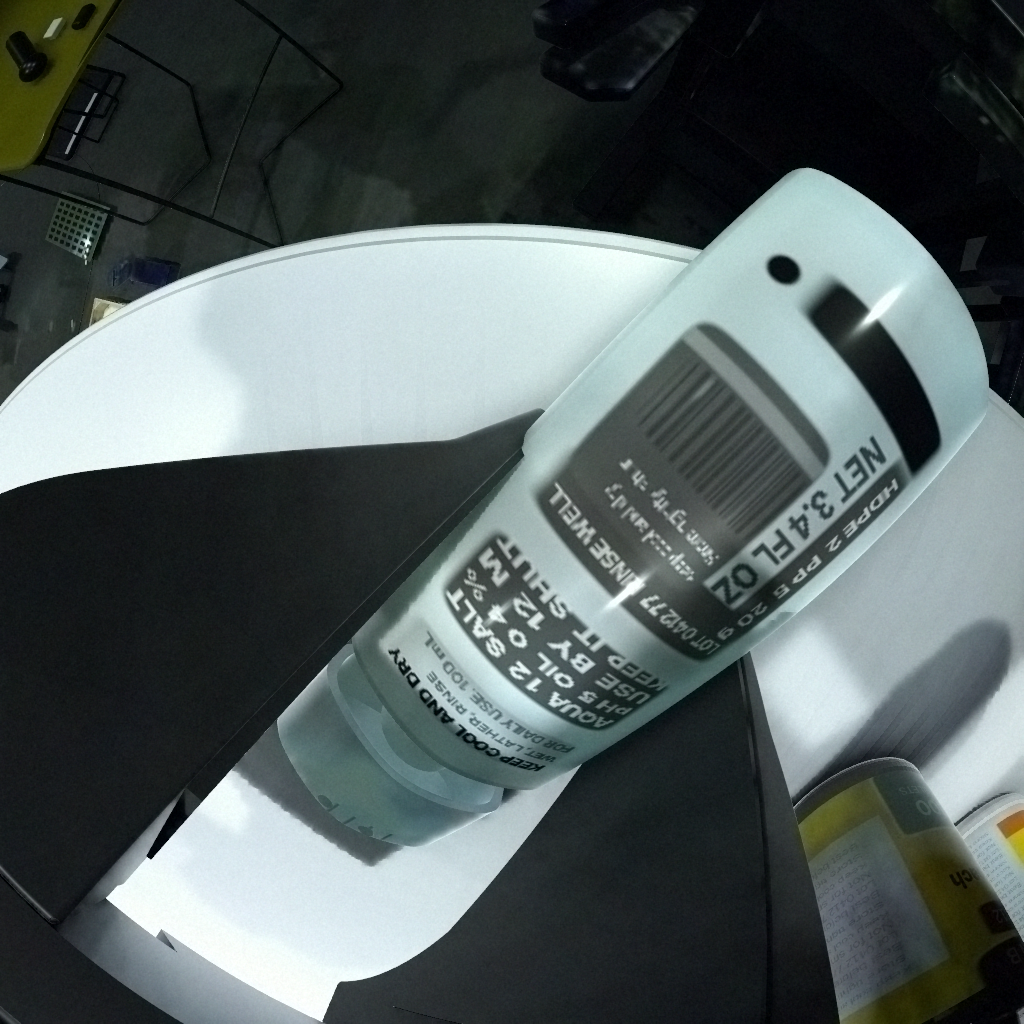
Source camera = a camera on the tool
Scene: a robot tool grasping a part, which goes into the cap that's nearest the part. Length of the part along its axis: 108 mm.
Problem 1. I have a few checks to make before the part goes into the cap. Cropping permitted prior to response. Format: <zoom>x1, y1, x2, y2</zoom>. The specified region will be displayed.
<zoom>260, 510, 730, 980</zoom>
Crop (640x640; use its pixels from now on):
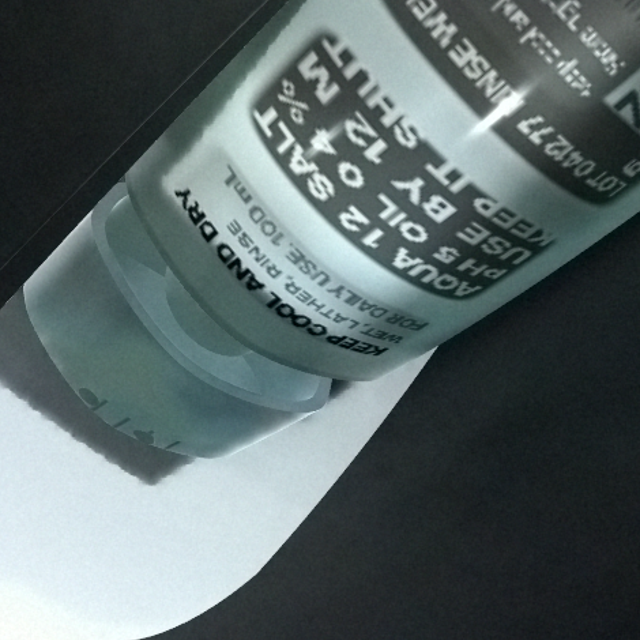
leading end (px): (218, 299)
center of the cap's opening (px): (218, 301)
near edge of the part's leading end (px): (179, 327)
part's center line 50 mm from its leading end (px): (485, 84)
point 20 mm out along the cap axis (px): (311, 231)
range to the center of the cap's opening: 10.4 cm
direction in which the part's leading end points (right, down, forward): [-0.65, 0.66, 0.37]
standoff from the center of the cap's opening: 2 mm
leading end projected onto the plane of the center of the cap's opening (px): (208, 305)

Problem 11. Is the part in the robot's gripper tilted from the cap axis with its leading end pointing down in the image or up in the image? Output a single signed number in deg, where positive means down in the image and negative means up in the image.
0

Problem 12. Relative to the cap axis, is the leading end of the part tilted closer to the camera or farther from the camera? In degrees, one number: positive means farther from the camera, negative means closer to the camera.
6

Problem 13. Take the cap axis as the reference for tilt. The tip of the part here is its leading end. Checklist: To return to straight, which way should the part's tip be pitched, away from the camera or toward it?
The tip should be pitched 6° toward the camera.

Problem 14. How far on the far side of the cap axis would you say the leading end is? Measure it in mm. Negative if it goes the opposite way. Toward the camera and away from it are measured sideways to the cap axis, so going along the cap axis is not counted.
-2
